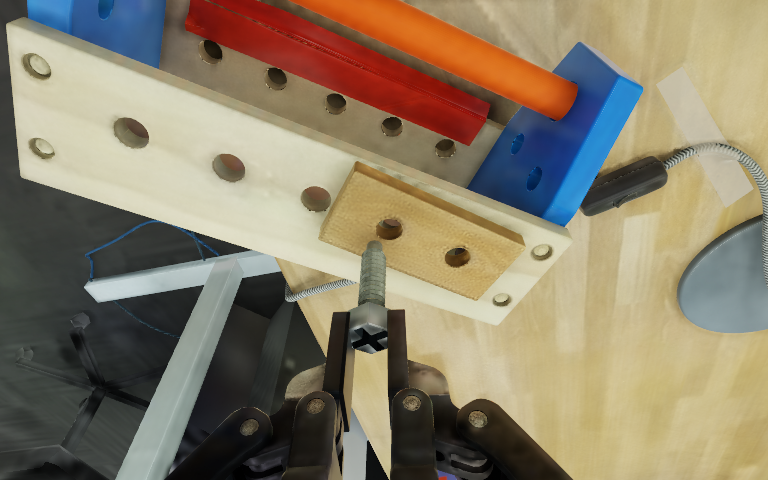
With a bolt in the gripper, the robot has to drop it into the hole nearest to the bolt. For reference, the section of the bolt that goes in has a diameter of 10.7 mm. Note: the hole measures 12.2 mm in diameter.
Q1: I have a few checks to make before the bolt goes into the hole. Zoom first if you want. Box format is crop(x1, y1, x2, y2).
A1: crop(310, 200, 430, 320)
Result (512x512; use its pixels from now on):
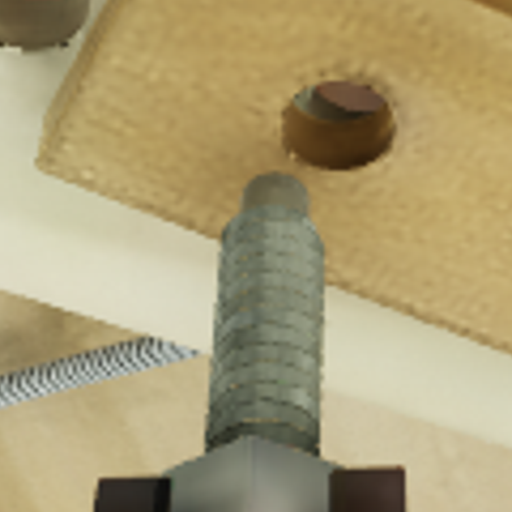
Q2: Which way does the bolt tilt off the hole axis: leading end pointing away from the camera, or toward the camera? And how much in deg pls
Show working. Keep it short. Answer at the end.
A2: If it were straight, the bolt would be seen about 40° from end-on
It's seen about 43° from end-on
Its back end leans 43 - 40 = 3° away from the camera, so its leading end points toward the camera
Final answer: 3 deg toward
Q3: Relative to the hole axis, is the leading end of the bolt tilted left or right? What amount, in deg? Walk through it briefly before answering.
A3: Leading end at [275, 195]
30 mm back along its center line: [264, 409]
If it were straight, that would be at [266, 397]
The difference has a component of 2.0 px left
At about 10.53 px/mm, that's 2.0 / 10.53 = 0.2 mm
Its back end leans asin(0.2 / 30) = 0° that way
Final answer: 0 deg
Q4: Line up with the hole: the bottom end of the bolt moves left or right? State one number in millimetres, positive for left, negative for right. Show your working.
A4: Leading end at [275, 195], hole at [338, 128]
Gap along the axis ≈ 4.5 mm
Pushed straight in, it lands at [276, 169]
Its miss has a component of 60.9 px left
Scale that way ≈ 9.28 px/mm
Offset = 60.9 / 9.28 = 6.6 mm
Final answer: -6.6
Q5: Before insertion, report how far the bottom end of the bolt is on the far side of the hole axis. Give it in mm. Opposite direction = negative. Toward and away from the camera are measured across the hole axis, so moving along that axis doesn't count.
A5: 5.7
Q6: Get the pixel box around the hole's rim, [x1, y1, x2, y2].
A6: [282, 82, 395, 173]
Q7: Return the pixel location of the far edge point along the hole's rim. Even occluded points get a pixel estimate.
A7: [337, 173]
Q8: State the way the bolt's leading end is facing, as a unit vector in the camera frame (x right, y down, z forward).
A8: [0.02, -0.67, 0.74]
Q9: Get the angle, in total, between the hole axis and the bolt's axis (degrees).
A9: 3
